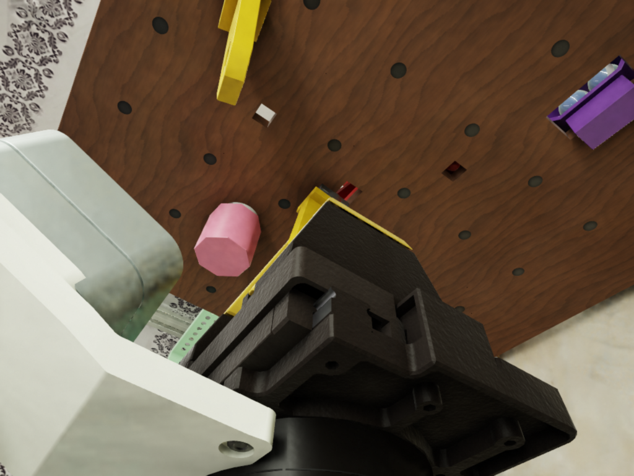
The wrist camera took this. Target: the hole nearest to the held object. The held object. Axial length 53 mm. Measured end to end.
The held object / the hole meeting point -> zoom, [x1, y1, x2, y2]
[260, 140, 370, 250]
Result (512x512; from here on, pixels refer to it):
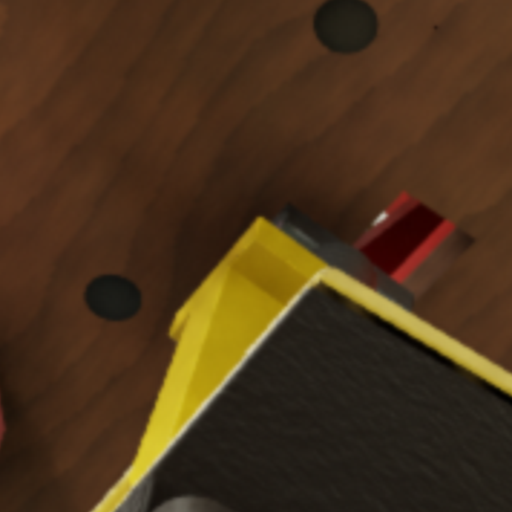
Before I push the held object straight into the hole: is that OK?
Not yet. Swing the held object's back end 5 deg to the right and 6 deg further from the camera, pivoting on its leading end. Move the held object 4.4 mm to the right and 2.7 mm further from the camera. Then push it straight in.
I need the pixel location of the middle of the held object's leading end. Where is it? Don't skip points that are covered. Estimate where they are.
[341, 261]
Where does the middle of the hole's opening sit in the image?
[384, 272]
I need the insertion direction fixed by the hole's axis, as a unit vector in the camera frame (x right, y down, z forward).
[0.08, -0.66, 0.75]
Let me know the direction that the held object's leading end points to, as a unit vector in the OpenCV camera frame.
[0.16, -0.57, 0.80]
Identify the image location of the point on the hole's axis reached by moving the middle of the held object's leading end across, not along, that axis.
[383, 285]
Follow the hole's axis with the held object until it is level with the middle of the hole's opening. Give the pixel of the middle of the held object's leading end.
[342, 248]
